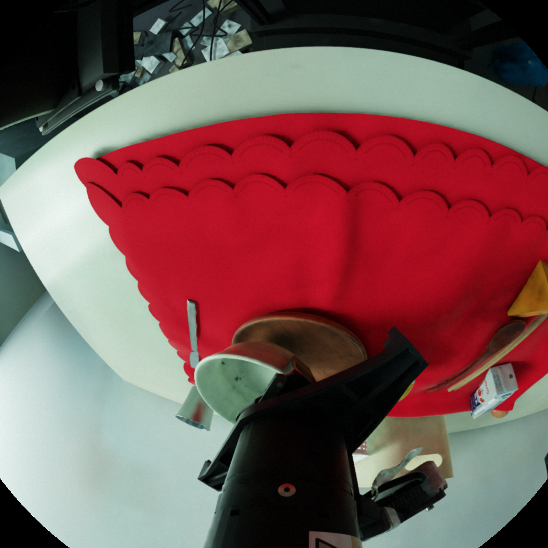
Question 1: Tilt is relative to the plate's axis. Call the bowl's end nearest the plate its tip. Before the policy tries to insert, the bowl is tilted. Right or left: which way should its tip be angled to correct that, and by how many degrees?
Left, 7.2 degrees

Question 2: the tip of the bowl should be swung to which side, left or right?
left

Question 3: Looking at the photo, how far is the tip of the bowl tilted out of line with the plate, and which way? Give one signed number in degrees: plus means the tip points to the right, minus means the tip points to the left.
7.2°

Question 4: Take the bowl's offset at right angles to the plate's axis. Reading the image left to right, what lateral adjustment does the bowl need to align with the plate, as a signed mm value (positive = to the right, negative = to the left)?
+28.4 mm

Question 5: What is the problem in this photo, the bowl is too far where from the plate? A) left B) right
A

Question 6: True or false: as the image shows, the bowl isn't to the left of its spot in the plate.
False

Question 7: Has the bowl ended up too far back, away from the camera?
Yes

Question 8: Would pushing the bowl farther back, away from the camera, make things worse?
Yes

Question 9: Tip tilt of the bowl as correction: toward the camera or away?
As correction, the tip should be tilted 14.6° toward the camera.
